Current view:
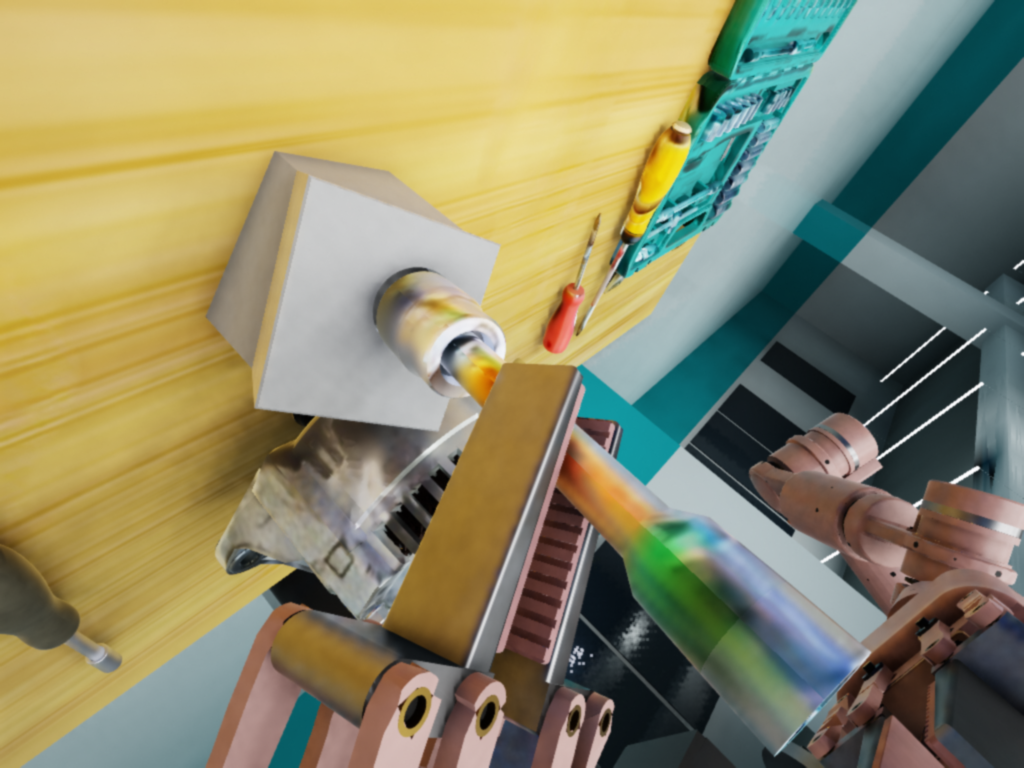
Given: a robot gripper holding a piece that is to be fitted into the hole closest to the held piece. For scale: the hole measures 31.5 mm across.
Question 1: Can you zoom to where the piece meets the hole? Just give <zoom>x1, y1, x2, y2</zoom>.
<zoom>330, 230, 650, 550</zoom>
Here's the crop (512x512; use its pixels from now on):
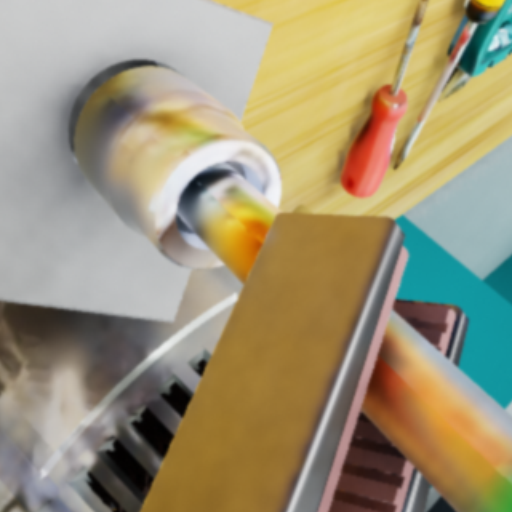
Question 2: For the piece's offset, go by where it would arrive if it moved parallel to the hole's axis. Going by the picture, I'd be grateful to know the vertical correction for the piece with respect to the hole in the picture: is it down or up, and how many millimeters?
Down, 1.7 mm
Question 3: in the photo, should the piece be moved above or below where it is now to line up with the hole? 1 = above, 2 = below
2
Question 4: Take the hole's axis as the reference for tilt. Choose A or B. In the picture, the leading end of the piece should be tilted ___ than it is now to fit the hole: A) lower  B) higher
A
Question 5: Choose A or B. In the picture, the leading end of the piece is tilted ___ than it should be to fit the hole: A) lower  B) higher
B
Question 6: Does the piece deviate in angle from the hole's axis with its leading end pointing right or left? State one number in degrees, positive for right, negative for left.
-6.4
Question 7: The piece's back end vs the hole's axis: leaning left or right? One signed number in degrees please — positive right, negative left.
6.4
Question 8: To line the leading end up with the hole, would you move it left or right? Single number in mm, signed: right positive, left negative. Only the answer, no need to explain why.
1.9
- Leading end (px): (141, 134)
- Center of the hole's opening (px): (139, 129)
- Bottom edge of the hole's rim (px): (144, 195)
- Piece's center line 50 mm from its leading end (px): (259, 241)
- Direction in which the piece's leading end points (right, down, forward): [-0.53, -0.47, 0.71]
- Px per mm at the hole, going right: 4.4
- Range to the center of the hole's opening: 19.0 cm
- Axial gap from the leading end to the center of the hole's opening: 8.9 mm
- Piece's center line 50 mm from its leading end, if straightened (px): (229, 214)
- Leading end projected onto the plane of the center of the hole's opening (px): (130, 123)
